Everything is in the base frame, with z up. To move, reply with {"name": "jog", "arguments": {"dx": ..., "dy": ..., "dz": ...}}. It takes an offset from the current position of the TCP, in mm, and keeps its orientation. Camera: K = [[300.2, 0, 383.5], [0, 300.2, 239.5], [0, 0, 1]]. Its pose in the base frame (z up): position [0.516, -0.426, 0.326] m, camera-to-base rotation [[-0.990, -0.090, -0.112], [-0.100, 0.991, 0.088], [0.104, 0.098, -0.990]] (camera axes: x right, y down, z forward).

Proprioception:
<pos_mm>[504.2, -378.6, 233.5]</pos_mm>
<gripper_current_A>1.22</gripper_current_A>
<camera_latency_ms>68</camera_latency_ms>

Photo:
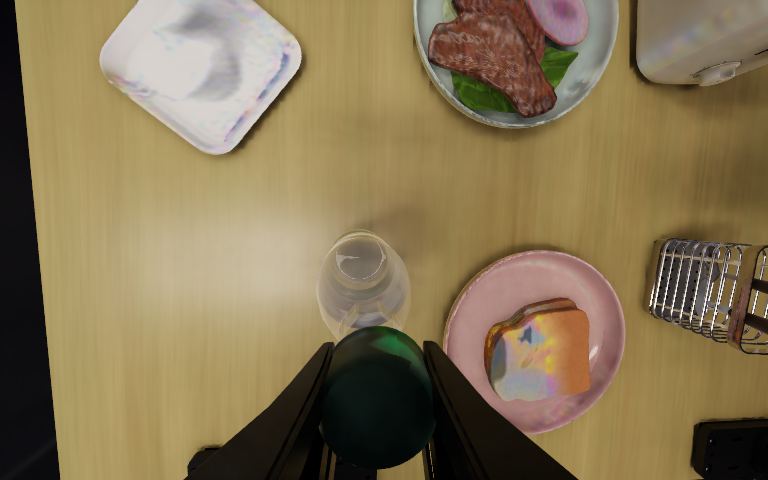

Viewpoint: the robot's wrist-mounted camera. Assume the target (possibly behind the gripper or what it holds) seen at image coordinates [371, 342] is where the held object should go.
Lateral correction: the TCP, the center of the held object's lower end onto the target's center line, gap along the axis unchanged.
{"name": "jog", "arguments": {"dx": 0.1, "dy": 0.1, "dz": 0.0}}
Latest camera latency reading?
68 ms
